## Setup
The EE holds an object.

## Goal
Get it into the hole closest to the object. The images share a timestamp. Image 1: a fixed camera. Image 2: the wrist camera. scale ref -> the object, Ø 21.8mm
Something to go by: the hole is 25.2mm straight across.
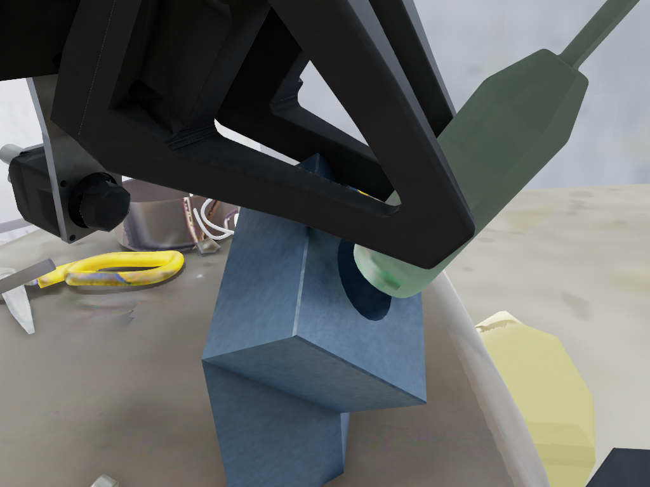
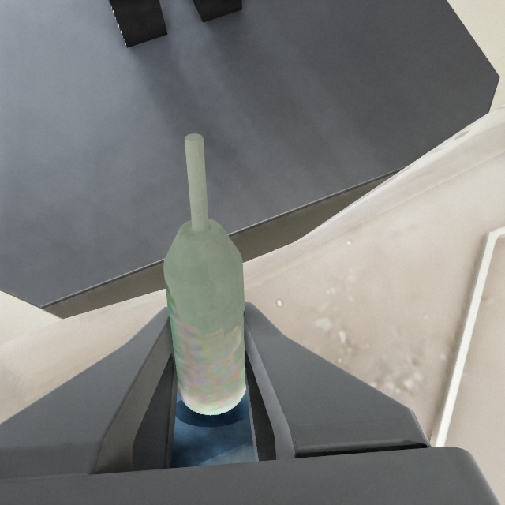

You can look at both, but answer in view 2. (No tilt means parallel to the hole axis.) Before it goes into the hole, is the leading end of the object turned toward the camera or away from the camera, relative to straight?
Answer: away
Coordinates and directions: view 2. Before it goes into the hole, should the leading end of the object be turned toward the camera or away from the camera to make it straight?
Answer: toward
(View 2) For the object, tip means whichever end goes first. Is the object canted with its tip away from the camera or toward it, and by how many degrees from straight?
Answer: Tip away from the camera, 27°
